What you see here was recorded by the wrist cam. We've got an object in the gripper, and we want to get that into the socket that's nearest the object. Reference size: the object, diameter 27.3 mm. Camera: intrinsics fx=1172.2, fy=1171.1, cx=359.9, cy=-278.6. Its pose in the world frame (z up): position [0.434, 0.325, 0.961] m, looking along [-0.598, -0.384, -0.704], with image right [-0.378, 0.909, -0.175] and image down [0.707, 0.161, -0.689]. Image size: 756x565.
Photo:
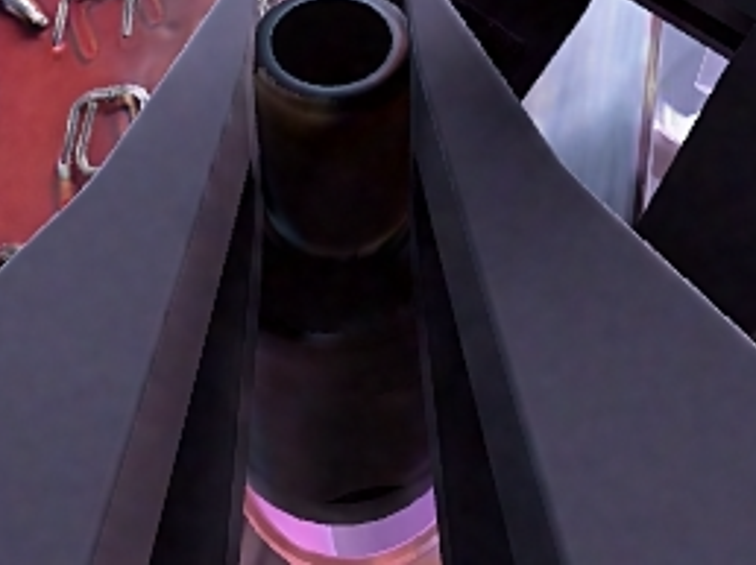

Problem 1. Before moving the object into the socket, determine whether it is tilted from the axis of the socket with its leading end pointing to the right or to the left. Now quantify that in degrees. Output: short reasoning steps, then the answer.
Leading end at (342, 391)
50 mm back along its center line: (332, 62)
If it were straight, that would be at (224, 208)
The difference has a component of 94.2 px to the right
At about 11.89 px/mm, that's 94.2 / 11.89 = 7.9 mm
Its top leans asin(7.9 / 50) = 9° that way, so its leading end points to the left
=> left, 9°

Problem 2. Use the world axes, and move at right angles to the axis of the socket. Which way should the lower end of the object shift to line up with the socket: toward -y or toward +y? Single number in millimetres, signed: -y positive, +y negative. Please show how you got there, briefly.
Move to the right ≈ 0.4 mm, along [-0.38, 0.92, 0.00]
Move toward the bottom of the picture ≈ 0.0 mm, along [0.92, 0.38, 0.00]
y: 0.4 × 0.92 + 0.0 × 0.38 = 0.4 mm
=> -0.4

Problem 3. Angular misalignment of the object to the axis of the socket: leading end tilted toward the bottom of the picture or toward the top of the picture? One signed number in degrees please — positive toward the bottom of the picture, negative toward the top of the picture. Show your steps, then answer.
Leading end at (342, 391)
50 mm back along its center line: (332, 62)
If it were straight, that would be at (224, 208)
The difference has a component of 151.3 px toward the top of the picture
At about 11.65 px/mm, that's 151.3 / 11.65 = 13.0 mm
Its top leans asin(13.0 / 50) = 15° that way, so its leading end points toward the bottom of the picture
=> 15

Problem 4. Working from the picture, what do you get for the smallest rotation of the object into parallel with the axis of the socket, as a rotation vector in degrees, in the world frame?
[3, 18, 0]

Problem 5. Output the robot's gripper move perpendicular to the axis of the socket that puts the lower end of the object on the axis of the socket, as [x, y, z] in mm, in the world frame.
[-0.1, 0.4, 0.0]

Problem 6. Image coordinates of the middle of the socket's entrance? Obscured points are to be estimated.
(355, 404)

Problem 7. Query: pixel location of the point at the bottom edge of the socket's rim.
(354, 557)

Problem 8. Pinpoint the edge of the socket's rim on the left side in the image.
(232, 410)

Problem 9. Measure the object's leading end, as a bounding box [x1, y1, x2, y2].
[216, 276, 468, 530]

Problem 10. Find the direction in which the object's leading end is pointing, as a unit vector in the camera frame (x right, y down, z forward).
[0.01, 0.86, 0.51]

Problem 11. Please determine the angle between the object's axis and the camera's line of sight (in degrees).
30°

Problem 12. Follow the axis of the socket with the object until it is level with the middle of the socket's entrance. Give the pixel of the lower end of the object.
(351, 404)

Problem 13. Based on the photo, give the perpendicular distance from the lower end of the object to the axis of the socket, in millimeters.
0.4 mm
